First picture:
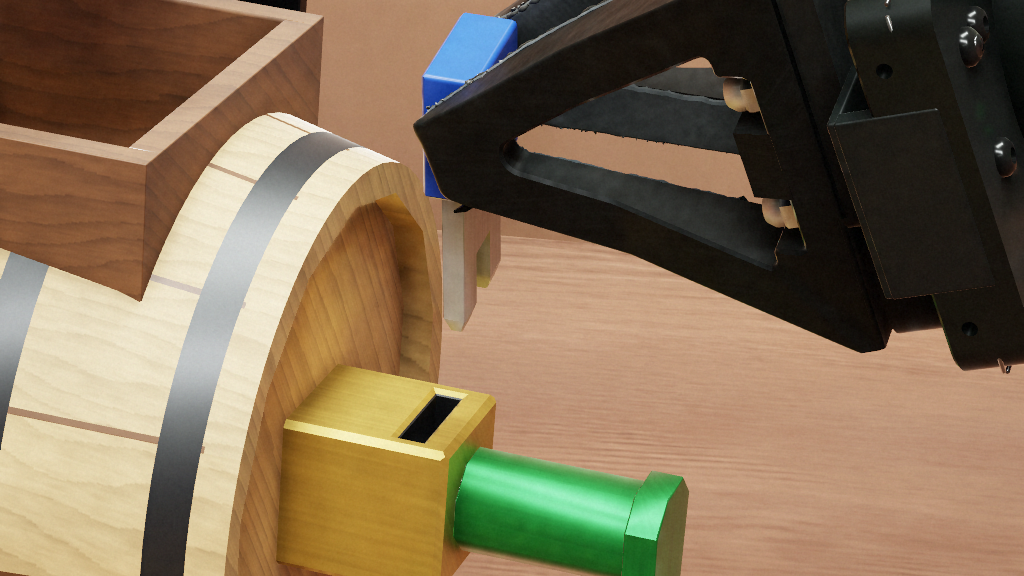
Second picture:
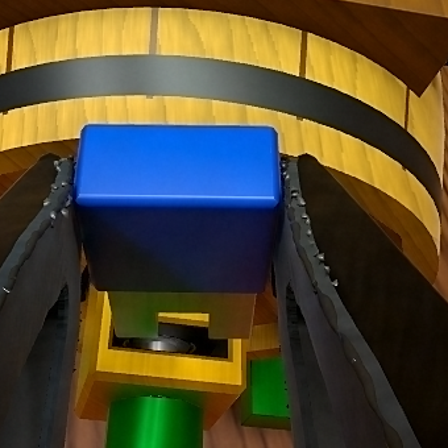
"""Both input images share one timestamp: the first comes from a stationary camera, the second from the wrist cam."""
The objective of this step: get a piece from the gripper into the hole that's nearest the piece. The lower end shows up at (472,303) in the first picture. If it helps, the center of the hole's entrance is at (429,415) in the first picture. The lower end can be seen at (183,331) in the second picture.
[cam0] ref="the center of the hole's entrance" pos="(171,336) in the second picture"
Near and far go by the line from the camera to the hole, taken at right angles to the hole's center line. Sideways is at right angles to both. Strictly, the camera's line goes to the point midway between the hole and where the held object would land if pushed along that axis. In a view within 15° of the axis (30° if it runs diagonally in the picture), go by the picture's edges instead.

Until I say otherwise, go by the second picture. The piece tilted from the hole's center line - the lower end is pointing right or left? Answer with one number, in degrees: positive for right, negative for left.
11
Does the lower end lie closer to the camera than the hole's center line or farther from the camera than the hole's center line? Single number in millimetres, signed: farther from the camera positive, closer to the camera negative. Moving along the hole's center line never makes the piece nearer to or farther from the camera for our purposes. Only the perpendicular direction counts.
-7.0
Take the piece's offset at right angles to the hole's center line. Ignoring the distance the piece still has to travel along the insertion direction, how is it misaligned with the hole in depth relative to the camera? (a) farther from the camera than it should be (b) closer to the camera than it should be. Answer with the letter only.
b
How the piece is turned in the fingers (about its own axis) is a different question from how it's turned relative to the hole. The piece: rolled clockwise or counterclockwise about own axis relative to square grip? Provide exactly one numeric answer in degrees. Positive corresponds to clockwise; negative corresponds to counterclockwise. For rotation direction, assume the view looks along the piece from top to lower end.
1
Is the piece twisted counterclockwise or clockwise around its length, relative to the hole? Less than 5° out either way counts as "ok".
ok
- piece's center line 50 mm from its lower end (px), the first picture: (469,50)
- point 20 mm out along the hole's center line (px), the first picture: (437,309)
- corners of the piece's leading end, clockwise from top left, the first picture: (481,271), (497,274), (463,335), (446,332)
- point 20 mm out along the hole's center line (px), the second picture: (194,295)
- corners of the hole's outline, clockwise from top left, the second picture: (114,314), (229,326), (229,358), (111,346)
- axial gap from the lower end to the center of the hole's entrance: 23.5 mm
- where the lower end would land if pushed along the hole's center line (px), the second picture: (157,376)
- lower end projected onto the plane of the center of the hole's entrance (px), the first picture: (463,427)
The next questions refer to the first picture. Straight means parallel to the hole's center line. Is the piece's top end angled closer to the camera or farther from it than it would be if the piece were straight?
It's angled closer to the camera.
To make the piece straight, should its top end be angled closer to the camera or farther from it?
It should be angled farther from the camera.
